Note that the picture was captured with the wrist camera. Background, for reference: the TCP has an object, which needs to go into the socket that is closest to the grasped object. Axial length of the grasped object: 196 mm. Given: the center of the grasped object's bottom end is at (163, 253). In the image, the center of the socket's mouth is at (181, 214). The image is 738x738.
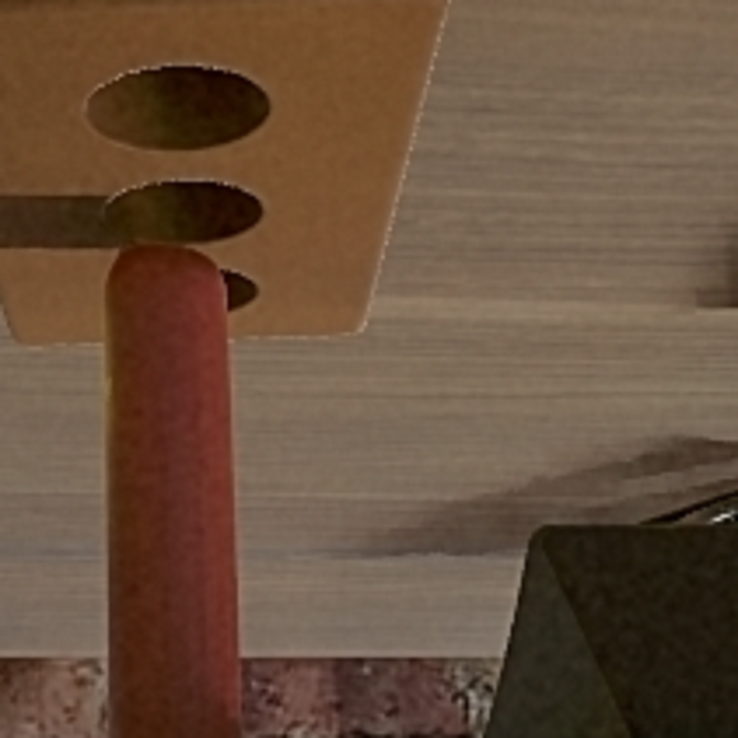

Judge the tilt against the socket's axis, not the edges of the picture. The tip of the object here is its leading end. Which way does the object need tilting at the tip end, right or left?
Left
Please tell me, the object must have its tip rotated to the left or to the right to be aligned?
To the left.
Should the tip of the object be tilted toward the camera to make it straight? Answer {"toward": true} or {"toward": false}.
{"toward": true}
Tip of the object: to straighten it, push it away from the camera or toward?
Toward
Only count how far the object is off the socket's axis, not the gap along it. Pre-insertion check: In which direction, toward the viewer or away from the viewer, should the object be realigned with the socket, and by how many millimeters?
Toward the viewer, 2 mm
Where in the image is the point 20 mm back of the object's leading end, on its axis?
(154, 410)
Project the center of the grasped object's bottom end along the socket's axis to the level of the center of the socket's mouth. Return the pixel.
(162, 221)
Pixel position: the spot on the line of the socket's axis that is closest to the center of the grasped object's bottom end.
(183, 246)
